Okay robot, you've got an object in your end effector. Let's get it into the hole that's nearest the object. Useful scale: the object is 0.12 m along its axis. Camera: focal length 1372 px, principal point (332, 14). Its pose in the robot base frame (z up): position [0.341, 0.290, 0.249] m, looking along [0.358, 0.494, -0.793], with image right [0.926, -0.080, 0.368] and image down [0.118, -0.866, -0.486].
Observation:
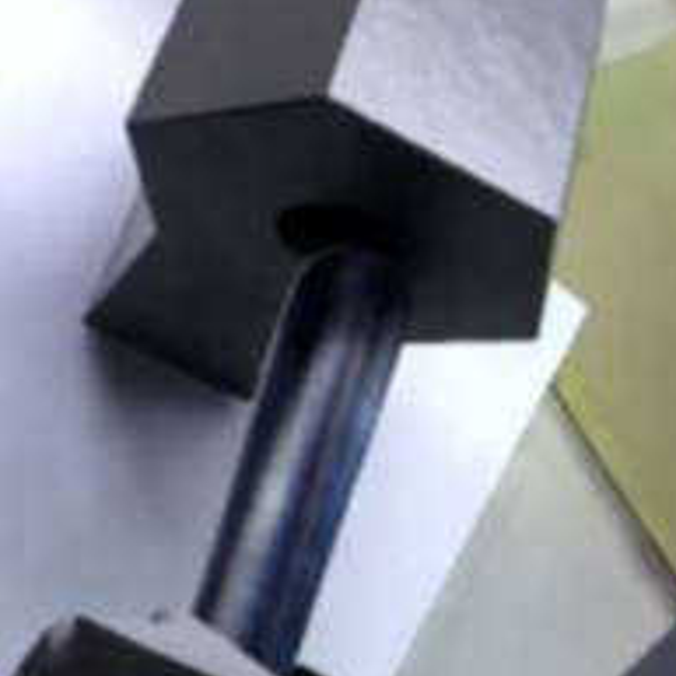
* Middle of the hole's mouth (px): (337, 239)
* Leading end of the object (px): (360, 271)
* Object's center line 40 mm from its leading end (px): (260, 576)
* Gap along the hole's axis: 1.3 mm
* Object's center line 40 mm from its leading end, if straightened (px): (266, 579)
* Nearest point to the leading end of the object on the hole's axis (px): (334, 248)
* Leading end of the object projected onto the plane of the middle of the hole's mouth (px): (363, 263)

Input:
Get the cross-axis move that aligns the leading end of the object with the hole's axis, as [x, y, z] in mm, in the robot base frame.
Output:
[-4.6, 1.9, 3.0]

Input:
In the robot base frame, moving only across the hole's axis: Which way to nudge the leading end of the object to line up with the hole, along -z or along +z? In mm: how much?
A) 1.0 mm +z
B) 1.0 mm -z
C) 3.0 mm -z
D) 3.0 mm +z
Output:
D

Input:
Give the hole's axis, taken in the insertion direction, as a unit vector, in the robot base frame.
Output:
[0.38, 0.92, 0.00]

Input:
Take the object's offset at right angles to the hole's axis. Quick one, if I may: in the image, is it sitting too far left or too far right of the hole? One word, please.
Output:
right

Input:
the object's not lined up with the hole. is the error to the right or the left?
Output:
to the right

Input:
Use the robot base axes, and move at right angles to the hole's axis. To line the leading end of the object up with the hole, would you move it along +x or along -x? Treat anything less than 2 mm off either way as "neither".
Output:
-x

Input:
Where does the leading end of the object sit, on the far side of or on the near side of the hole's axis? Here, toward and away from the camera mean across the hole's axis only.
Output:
Far side

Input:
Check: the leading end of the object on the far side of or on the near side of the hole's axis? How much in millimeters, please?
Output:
Far side, 4.1 mm
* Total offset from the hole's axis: 5.8 mm
